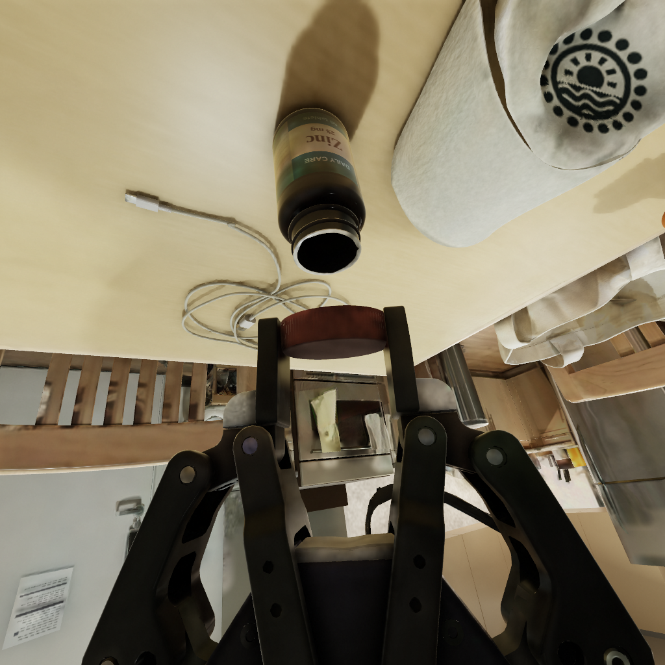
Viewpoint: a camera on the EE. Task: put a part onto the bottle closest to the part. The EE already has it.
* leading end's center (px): [334, 322]
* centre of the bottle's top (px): [327, 254]
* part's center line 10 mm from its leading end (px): [335, 348]
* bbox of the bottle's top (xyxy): [293, 229, 361, 275]
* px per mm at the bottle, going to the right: 2.0
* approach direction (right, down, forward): [-0.13, -0.89, 0.44]
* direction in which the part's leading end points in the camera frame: [-0.07, -0.97, 0.24]
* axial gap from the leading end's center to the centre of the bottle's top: 49.7 mm
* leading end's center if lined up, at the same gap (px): [341, 343]
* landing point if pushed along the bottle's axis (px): [319, 226]

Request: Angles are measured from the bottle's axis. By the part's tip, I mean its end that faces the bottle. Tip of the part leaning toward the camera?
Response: Yes

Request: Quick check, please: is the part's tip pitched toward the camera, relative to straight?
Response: Yes

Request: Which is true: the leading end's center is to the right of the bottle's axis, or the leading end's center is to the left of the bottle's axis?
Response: left

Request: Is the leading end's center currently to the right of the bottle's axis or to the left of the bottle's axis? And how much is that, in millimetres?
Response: left, 1.7 mm

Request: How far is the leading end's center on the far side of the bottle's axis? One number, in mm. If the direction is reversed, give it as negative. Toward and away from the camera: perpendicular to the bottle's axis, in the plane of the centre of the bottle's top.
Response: -20.5

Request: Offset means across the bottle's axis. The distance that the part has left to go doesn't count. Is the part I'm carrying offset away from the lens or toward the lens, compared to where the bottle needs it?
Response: It's offset toward the lens.

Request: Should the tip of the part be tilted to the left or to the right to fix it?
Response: The tip should be tilted to the left.

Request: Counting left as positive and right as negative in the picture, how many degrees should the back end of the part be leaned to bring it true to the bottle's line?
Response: -4°
